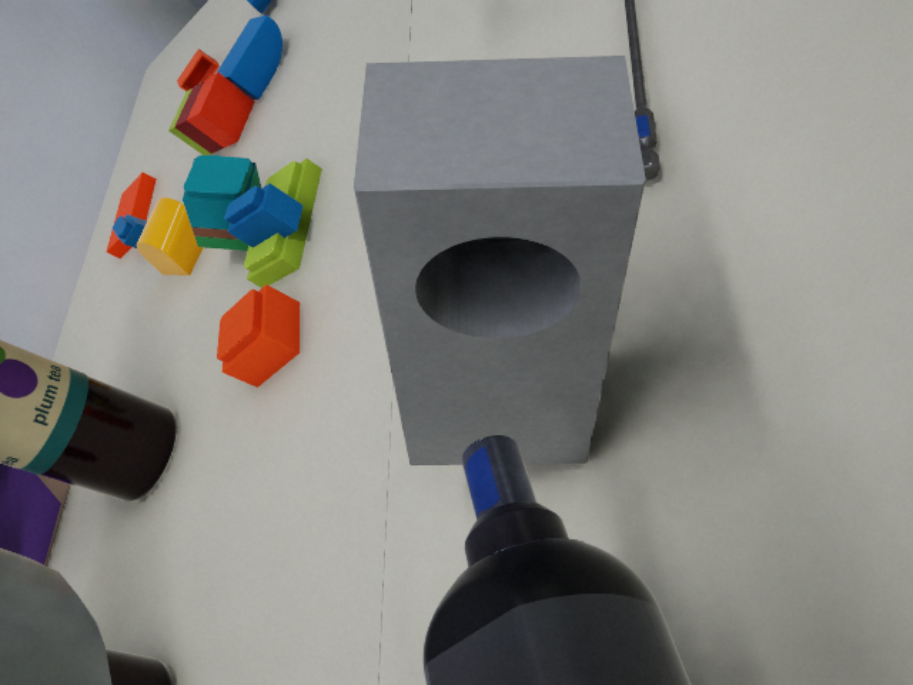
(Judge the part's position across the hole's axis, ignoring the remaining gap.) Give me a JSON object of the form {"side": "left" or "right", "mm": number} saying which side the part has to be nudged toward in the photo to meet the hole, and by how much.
{"side": "right", "mm": 2.2}
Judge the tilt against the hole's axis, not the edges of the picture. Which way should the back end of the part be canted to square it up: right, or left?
It should be canted left.
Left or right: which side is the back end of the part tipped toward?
Right
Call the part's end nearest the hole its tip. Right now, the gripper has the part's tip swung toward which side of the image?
Left
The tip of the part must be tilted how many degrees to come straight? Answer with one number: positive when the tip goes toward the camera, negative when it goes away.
+9°
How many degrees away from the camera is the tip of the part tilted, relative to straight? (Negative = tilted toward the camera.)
9°
